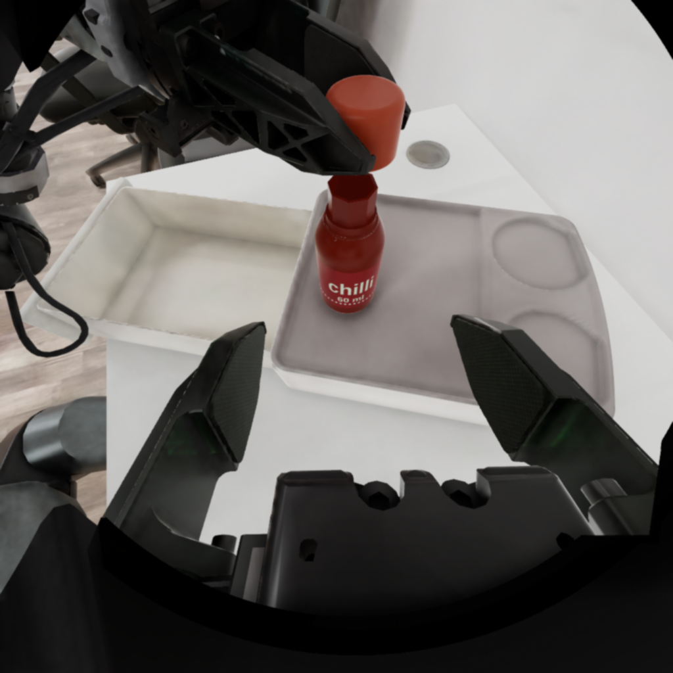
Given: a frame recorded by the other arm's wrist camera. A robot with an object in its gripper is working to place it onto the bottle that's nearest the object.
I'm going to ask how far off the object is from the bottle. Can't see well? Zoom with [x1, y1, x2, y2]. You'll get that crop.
[270, 70, 460, 260]
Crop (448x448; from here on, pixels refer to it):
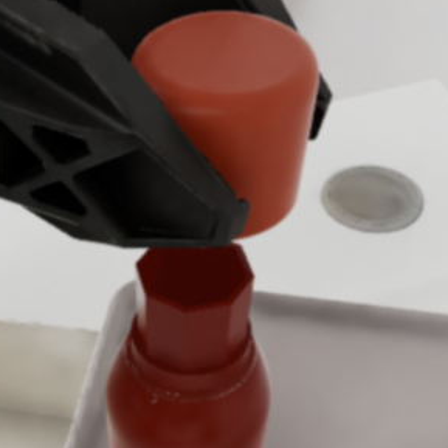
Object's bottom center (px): (215, 189)
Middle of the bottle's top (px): (195, 270)
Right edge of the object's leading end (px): (298, 191)
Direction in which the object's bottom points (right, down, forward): [0.01, 0.42, 0.91]
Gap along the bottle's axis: 16.0 mm
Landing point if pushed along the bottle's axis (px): (209, 268)
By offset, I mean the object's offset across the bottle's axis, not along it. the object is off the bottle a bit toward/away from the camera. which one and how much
away, 0.8 mm
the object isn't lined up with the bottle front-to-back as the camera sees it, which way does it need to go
forward, toward the camera
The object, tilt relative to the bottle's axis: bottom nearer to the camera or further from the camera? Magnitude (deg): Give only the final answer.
1 degree nearer
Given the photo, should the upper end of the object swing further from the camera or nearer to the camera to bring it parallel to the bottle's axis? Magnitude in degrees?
1 degree nearer
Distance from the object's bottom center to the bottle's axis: 3.1 mm
